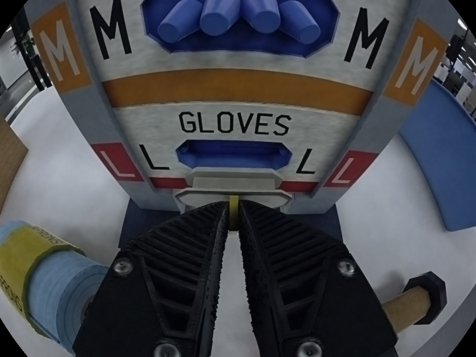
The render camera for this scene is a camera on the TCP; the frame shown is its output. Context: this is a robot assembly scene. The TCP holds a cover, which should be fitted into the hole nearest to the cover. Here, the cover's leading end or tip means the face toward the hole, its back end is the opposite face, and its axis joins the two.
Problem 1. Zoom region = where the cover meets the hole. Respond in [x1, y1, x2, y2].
[130, 80, 370, 320]
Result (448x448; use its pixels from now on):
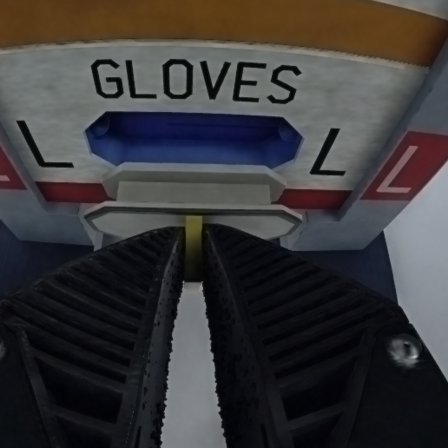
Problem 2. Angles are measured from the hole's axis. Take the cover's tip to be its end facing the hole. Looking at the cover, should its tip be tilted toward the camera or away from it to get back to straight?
away
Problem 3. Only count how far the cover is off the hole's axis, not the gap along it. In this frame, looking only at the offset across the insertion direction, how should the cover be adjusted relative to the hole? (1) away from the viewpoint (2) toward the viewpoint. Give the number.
2
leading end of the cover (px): (193, 183)
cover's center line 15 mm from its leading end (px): (193, 235)
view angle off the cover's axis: 65°
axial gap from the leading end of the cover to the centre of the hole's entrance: 5 mm
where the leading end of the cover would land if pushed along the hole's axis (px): (194, 168)
